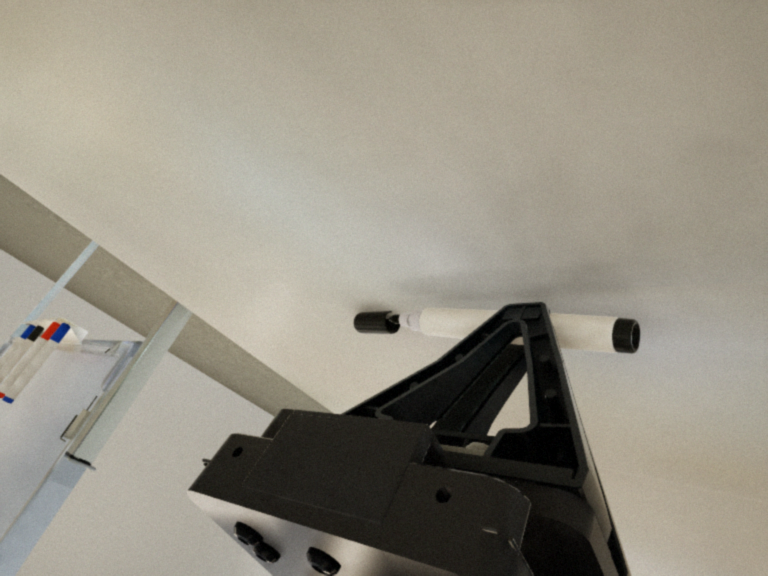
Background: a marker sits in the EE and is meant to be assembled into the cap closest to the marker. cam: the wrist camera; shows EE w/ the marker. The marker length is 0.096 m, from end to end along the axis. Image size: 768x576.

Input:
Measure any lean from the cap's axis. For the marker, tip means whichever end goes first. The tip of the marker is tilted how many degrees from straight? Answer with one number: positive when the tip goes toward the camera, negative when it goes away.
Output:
+3°
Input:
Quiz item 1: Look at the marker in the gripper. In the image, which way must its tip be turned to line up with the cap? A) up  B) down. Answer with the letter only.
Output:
B
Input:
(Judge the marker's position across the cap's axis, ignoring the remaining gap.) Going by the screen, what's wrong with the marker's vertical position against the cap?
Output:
It's high
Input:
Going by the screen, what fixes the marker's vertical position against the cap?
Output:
Bring it lower
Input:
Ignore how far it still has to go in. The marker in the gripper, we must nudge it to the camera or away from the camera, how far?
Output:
Away from the camera, 12.0 mm.
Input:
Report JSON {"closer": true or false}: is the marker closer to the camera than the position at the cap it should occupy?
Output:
{"closer": true}
